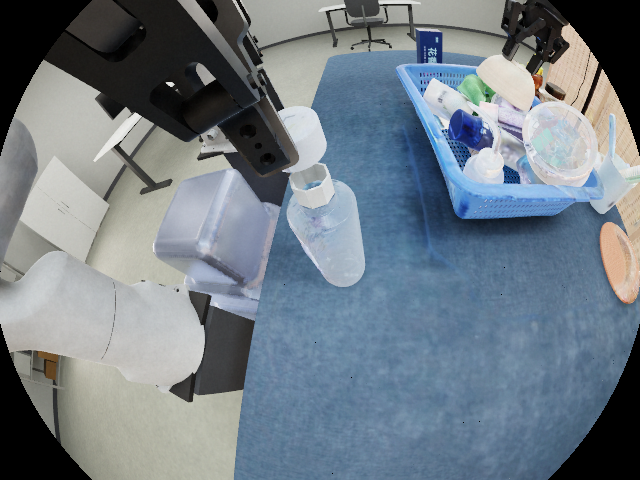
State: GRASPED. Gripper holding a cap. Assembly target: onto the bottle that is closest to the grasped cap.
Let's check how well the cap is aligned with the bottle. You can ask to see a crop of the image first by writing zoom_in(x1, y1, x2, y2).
zoom_in(250, 110, 360, 220)
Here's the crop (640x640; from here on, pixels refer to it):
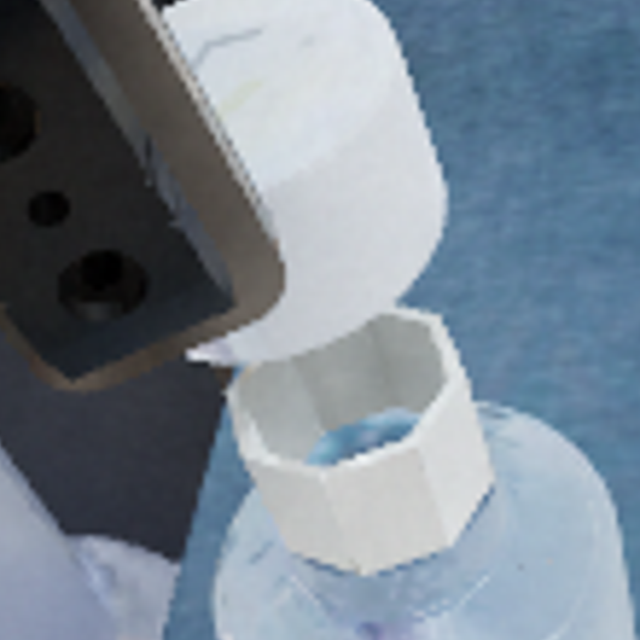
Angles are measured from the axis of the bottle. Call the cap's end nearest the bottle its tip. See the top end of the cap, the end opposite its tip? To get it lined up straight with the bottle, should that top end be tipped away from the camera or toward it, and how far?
Away from the camera, 6 degrees.
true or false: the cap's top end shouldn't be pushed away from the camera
false
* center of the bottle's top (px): x=342, y=383
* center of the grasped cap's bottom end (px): x=285, y=240
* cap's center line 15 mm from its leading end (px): x=233, y=133
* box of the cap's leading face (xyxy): [132, 128, 447, 370]
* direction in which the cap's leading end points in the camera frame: [0.25, 0.36, 0.90]
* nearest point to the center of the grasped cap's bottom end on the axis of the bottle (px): x=283, y=241
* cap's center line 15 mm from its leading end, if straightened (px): x=236, y=121
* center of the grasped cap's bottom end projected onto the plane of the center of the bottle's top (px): x=343, y=382
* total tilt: 6 degrees
